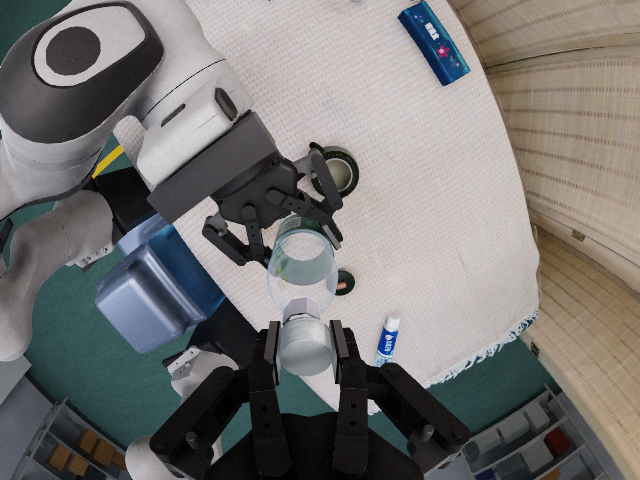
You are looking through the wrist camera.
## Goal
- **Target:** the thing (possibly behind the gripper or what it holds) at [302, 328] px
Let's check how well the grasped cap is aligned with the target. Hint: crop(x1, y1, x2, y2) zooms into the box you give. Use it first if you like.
crop(250, 270, 350, 370)
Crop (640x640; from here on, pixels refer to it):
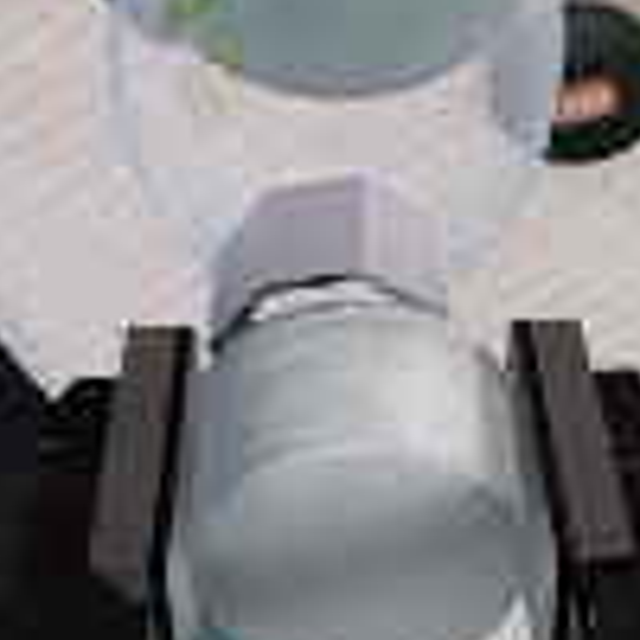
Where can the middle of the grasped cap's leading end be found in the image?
(355, 427)
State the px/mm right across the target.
9.6
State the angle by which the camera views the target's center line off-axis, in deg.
39°
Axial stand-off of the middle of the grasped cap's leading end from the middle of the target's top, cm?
0.65 cm
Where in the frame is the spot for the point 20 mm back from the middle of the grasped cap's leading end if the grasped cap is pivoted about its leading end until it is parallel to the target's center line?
(358, 564)
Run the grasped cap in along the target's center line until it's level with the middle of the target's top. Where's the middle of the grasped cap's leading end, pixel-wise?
(354, 387)
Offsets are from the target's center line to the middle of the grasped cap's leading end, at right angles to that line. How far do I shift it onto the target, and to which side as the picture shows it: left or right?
1.9 mm to the left
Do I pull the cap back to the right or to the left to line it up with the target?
left
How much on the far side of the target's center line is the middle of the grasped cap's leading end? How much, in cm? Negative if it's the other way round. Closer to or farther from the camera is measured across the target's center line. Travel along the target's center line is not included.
0.21
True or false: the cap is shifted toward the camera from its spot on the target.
False
